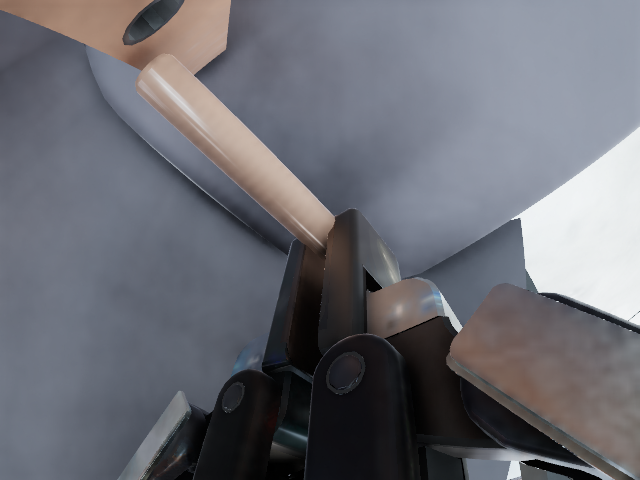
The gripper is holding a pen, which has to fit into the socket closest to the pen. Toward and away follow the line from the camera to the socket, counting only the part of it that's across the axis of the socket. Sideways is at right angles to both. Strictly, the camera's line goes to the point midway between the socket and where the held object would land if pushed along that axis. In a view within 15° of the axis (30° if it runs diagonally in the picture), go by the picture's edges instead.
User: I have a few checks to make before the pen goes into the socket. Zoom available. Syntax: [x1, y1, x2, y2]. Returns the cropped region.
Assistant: [0, 0, 240, 240]
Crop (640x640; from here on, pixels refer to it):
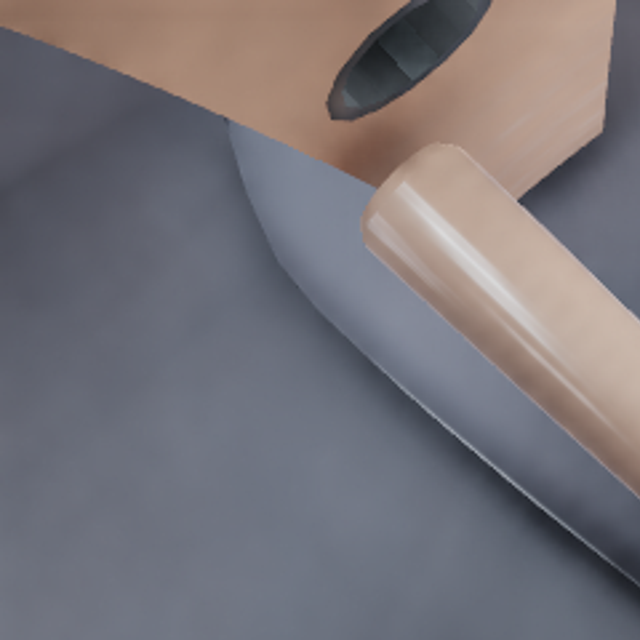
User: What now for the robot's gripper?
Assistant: Swing the pen's tail end 5 degrees left, pivoting on its leading end. Shift the pen 6.3 mm right and 7.6 mm closer to the camera. Then push it straight in.
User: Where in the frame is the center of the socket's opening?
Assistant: (411, 49)
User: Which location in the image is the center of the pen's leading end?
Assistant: (399, 185)
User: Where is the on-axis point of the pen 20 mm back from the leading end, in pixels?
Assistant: (589, 364)
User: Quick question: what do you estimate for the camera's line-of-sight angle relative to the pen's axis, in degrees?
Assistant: 75 degrees
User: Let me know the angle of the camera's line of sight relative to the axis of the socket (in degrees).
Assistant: 68 degrees
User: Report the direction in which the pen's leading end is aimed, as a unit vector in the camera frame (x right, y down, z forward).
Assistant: [-0.62, -0.58, -0.53]
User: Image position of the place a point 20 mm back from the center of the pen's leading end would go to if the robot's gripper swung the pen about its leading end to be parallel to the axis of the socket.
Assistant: (573, 381)
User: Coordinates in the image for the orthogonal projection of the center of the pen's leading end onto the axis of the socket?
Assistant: (454, 98)
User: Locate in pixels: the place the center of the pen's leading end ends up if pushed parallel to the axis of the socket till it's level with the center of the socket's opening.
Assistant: (361, 140)
